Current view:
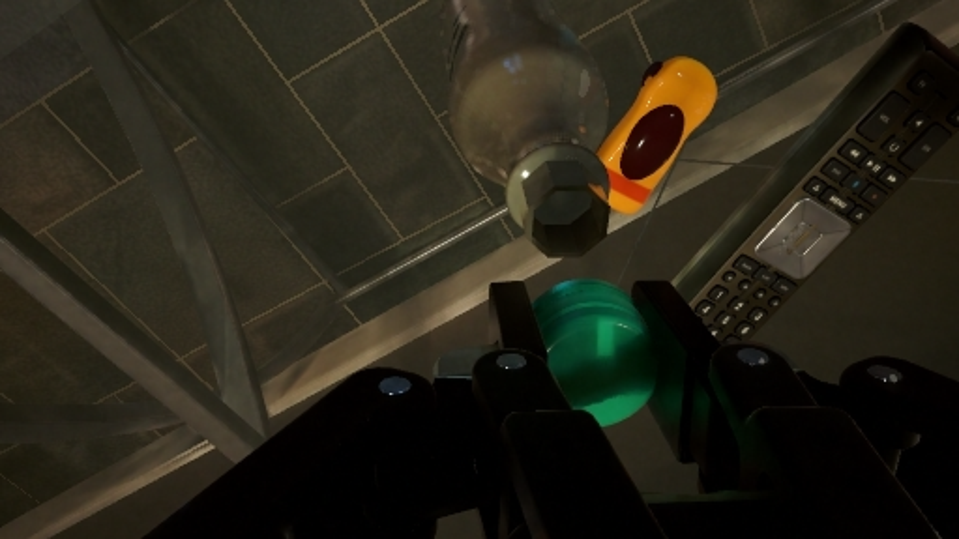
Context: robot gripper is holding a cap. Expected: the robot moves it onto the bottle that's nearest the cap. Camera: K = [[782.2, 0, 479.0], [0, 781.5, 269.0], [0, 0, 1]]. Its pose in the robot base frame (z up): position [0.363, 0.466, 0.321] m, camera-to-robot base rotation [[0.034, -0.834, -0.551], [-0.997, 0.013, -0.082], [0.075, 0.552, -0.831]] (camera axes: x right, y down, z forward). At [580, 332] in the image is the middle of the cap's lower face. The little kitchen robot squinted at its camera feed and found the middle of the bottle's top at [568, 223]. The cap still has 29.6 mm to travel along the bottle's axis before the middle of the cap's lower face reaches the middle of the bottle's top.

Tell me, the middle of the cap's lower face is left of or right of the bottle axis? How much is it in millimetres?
4.6 mm left
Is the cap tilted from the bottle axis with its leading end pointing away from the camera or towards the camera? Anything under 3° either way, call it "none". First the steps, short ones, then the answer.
If it were straight, the cap would be seen about 40° from end-on
It's seen about 32° from end-on
Its rear end leans 40 - 32 = 8° towards the camera, so its leading end points away from the camera
Answer: away
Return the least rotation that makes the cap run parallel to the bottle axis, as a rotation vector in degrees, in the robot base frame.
[2, -8, 0]
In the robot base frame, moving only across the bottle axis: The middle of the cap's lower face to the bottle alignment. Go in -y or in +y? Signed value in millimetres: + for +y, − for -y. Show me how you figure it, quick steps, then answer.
Move right ≈ 4.6 mm, along [0.34, -0.94, 0.00]
Move away from the camera ≈ -8.2 mm, along [-0.94, -0.34, 0.00]
y: 4.6 × -0.94 + -8.2 × -0.34 = -1.5 mm
Answer: -1.5
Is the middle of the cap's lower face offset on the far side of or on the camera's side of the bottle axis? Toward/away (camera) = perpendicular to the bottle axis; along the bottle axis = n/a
far side
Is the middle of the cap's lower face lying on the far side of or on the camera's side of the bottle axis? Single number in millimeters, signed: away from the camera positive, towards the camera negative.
8.2
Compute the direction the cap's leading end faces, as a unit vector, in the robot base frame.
[-0.13, -0.03, -0.99]
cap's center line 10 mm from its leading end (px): [589, 358]
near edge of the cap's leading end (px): [563, 280]
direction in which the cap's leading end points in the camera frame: [-0.05, -0.44, 0.90]
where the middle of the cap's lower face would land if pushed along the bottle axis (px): [558, 256]
